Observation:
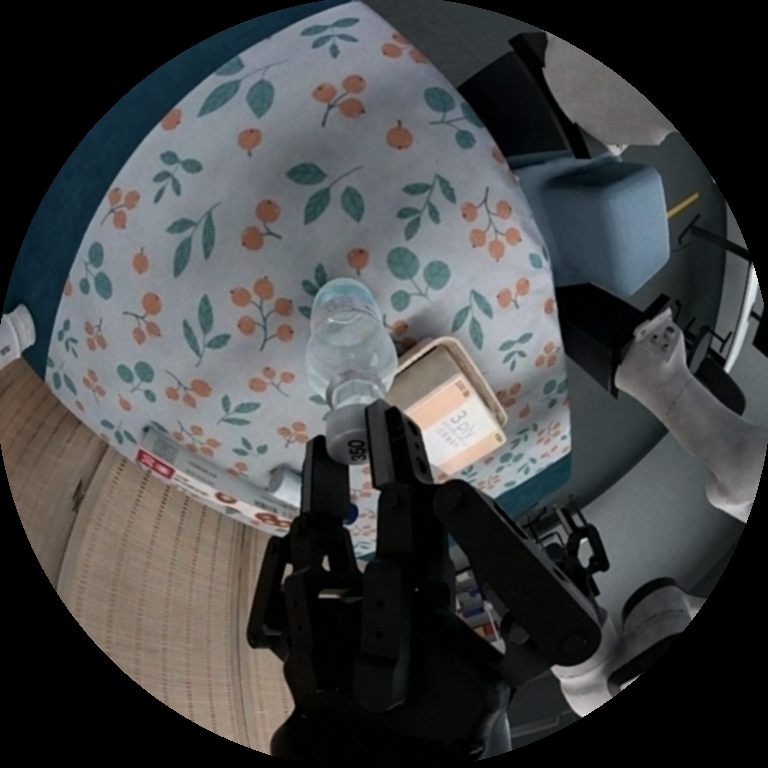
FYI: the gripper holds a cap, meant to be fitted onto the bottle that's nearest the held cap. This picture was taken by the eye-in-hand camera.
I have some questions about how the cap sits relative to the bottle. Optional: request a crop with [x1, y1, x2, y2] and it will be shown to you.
[310, 370, 410, 470]
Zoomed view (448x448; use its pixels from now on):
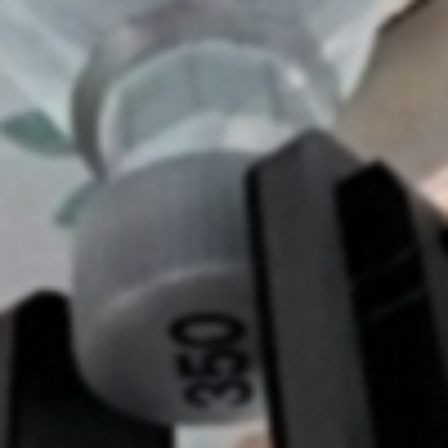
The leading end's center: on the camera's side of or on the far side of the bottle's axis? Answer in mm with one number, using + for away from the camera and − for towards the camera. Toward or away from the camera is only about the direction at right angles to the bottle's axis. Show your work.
Leading end at [210, 242], bottle at [220, 197]
Gap along the axis ≈ 6.4 mm
Pushed straight on, it lands at [204, 201]
Its miss has a component of 1.5 px away from the camera
Scale that way ≈ 6.74 px/mm
Offset = 1.5 / 6.74 = 0.2 mm
So: 0.2
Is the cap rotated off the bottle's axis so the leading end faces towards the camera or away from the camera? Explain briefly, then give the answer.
If it were straight, the cap would be seen about 45° from end-on
It's seen about 53° from end-on
Its rear end leans 53 - 45 = 8° away from the camera, so its leading end points towards the camera
So: towards
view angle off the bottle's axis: 43 degrees
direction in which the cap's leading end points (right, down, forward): [-0.17, -0.69, 0.70]
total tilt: 8 degrees
